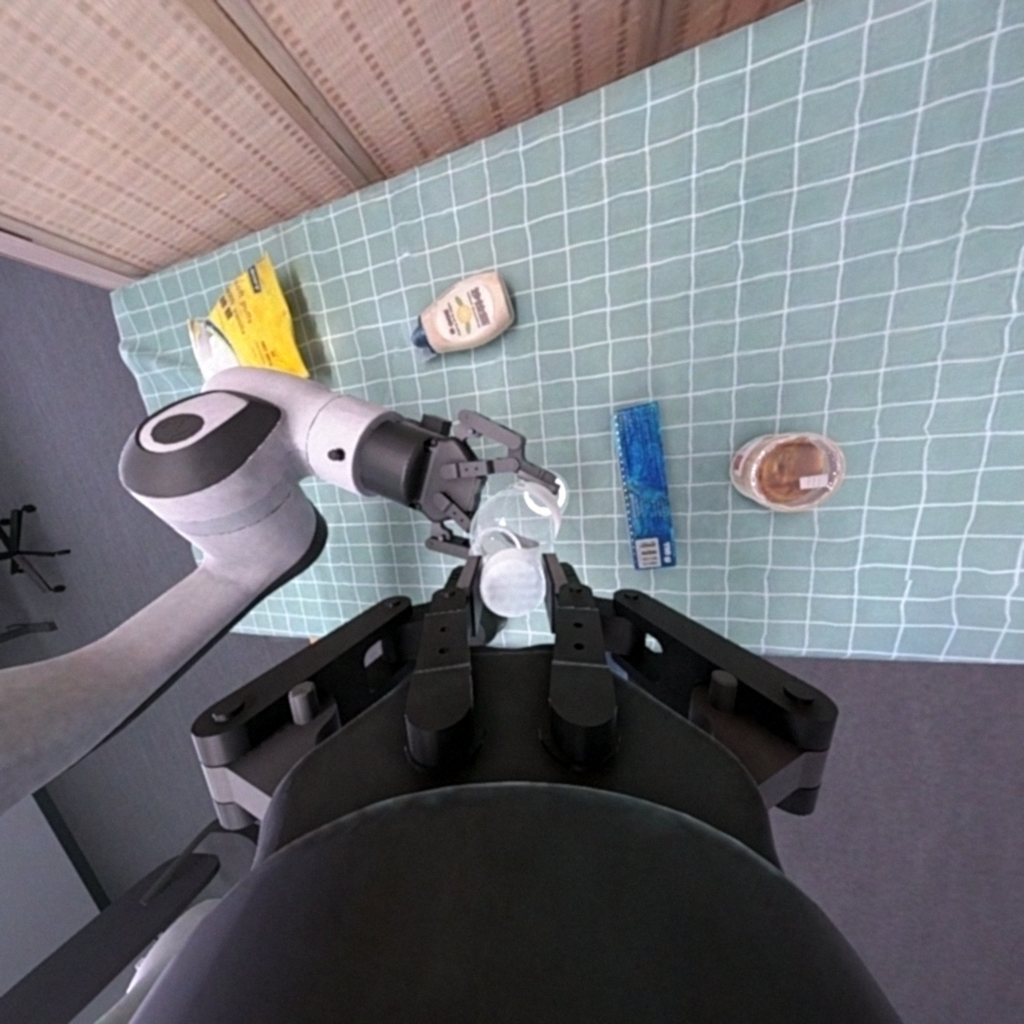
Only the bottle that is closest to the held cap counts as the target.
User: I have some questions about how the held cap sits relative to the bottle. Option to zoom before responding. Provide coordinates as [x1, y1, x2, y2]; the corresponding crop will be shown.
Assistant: [430, 470, 630, 670]
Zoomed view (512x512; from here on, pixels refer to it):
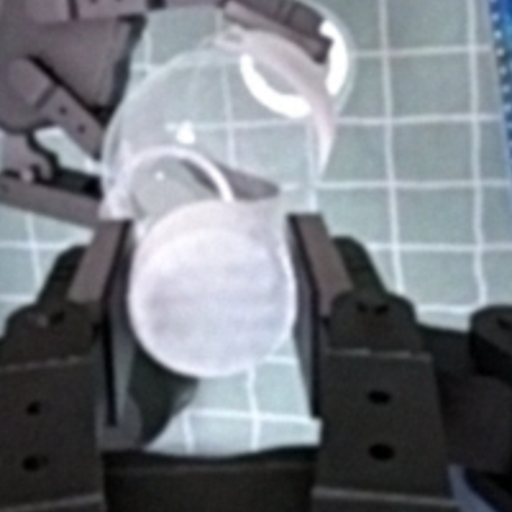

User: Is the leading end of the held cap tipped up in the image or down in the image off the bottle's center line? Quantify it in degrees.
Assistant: Up, 4 degrees

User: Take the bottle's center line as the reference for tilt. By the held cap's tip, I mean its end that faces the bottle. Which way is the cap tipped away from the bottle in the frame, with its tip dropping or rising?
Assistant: rising

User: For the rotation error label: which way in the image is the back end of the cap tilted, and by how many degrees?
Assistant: Right, 15°

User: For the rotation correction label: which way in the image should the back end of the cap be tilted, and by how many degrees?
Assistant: Left, 15°

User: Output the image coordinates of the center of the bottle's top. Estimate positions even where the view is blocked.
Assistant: (153, 229)

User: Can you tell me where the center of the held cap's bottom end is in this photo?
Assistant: (211, 269)

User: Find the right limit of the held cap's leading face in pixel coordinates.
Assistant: (290, 268)

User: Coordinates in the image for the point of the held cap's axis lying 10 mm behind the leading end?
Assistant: (212, 297)

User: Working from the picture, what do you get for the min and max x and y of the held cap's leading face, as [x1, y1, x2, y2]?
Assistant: [133, 198, 289, 337]

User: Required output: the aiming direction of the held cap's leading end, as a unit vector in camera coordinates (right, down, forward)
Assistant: [-0.01, -0.30, 0.95]

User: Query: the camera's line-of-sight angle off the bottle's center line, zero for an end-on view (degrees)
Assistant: 29 degrees

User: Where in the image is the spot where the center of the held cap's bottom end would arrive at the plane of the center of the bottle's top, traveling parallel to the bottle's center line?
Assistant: (233, 232)
